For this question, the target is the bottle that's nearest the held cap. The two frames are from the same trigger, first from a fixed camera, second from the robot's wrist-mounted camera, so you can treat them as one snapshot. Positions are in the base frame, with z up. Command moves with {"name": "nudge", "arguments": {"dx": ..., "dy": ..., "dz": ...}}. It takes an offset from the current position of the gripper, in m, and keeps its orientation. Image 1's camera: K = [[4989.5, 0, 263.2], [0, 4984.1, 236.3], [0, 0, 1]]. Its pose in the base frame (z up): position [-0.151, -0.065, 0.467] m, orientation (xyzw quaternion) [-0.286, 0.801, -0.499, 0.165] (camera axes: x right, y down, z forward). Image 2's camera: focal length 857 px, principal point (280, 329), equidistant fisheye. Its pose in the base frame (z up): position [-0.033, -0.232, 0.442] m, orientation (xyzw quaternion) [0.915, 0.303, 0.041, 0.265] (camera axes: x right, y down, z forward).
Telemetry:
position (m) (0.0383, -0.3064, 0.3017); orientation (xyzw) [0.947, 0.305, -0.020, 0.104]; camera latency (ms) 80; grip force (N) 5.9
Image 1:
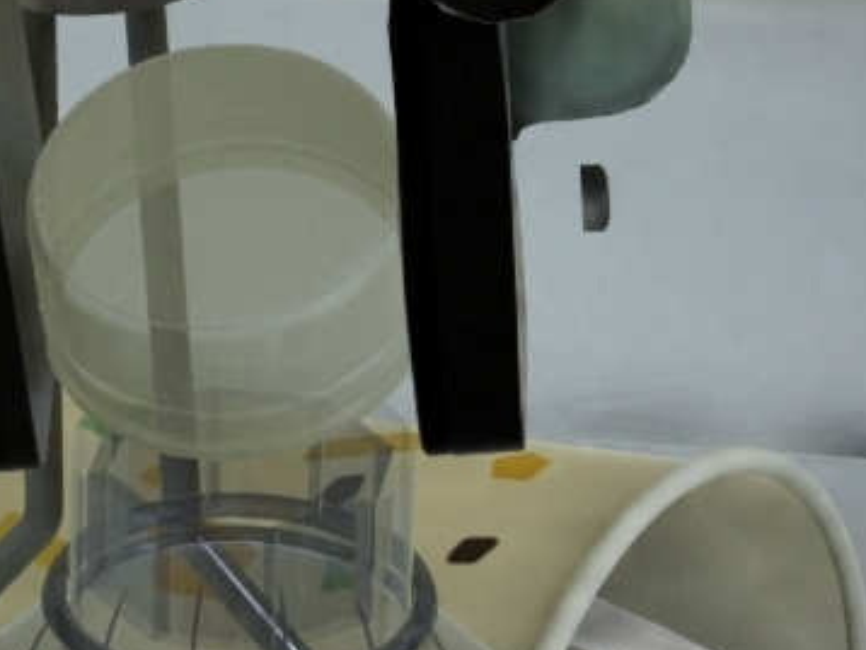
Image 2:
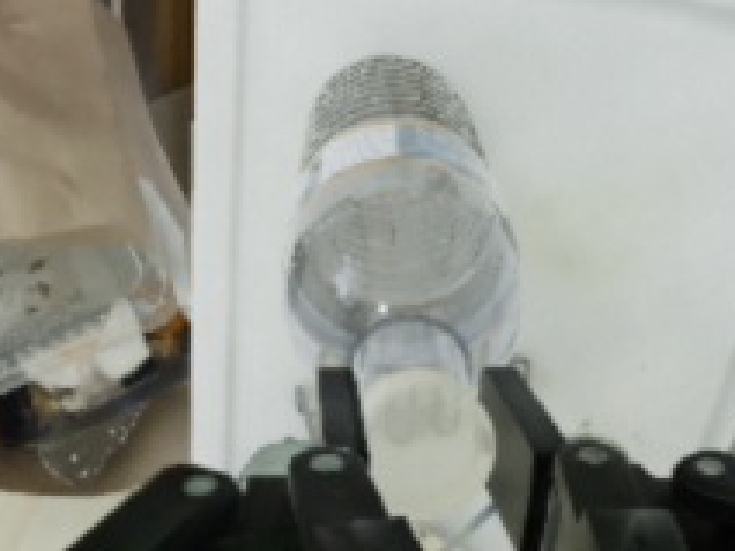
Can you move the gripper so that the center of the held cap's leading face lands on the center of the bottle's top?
{"name": "nudge", "arguments": {"dx": -0.0006, "dy": -0.0002, "dz": -0.0124}}
